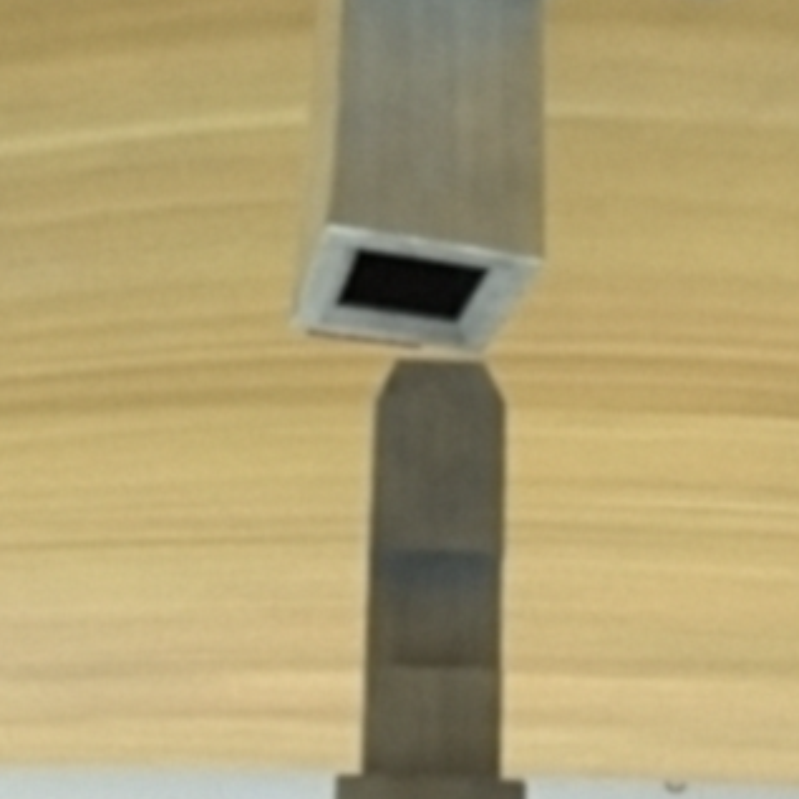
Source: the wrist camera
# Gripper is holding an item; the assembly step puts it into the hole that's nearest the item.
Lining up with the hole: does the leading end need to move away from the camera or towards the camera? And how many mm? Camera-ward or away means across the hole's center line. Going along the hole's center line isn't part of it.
3 mm towards
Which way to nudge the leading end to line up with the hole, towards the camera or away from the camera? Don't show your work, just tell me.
towards
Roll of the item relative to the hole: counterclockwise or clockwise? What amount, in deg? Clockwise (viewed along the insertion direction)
13° counterclockwise
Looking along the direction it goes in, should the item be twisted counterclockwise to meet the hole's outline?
No.
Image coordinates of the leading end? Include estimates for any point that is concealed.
[439, 377]
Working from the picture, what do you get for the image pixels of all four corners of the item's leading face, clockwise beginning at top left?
[388, 352], [493, 356], [486, 400], [388, 396]
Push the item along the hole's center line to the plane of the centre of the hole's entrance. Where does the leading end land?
[441, 317]
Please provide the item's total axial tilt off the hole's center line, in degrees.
1
